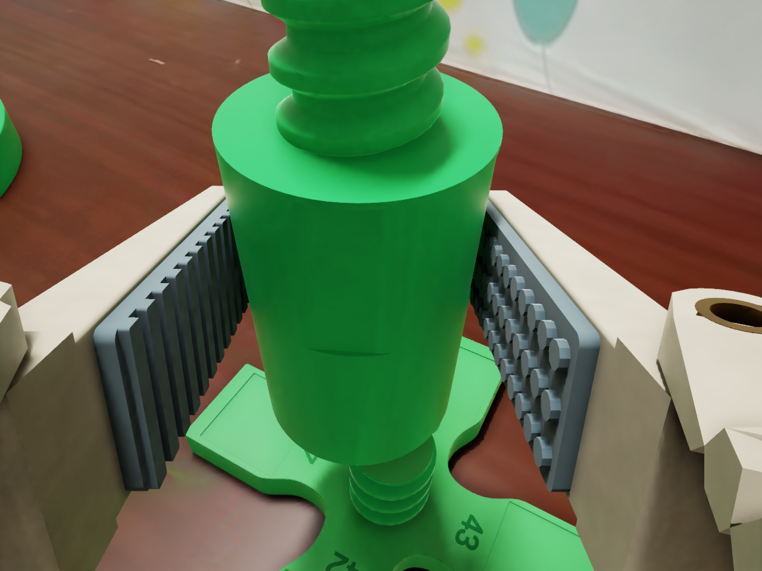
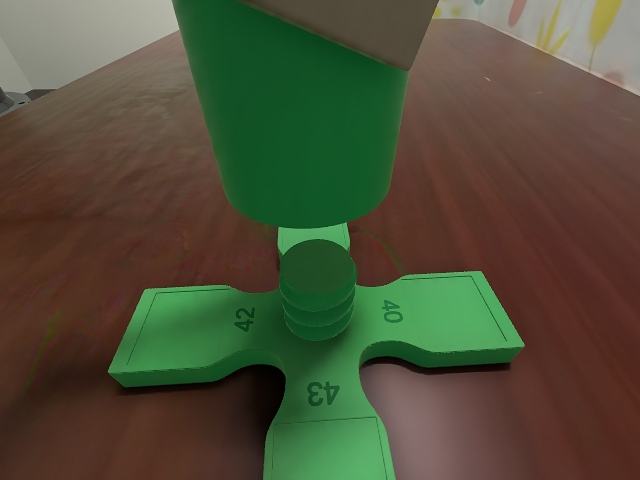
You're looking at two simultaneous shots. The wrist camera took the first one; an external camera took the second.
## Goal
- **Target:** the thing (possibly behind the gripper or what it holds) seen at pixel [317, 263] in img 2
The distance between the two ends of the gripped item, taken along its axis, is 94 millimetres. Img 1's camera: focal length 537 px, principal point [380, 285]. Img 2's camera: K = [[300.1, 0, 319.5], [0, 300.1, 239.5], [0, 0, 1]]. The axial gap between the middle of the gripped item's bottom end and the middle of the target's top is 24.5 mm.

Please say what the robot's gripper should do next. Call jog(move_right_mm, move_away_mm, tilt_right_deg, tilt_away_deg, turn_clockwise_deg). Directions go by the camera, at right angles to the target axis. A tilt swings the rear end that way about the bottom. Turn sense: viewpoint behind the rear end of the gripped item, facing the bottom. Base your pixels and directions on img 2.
jog(1.8, -8.7, 0, 0, 0)
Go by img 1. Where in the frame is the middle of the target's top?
[391, 443]
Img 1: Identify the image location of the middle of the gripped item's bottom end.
[360, 381]
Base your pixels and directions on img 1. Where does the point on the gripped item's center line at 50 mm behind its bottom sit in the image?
[359, 210]
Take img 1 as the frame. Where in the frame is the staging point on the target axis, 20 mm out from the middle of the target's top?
[395, 402]
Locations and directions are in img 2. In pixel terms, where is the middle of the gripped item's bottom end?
[307, 175]
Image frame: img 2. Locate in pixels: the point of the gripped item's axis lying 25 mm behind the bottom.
[302, 65]
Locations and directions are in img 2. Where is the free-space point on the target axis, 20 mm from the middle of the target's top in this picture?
[315, 209]
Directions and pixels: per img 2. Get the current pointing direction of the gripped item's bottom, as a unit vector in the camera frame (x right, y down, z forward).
[0.01, 0.73, 0.68]
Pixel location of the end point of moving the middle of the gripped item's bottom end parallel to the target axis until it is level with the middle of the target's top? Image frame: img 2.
[310, 243]
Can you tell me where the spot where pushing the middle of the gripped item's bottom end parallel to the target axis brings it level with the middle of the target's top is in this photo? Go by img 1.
[360, 434]
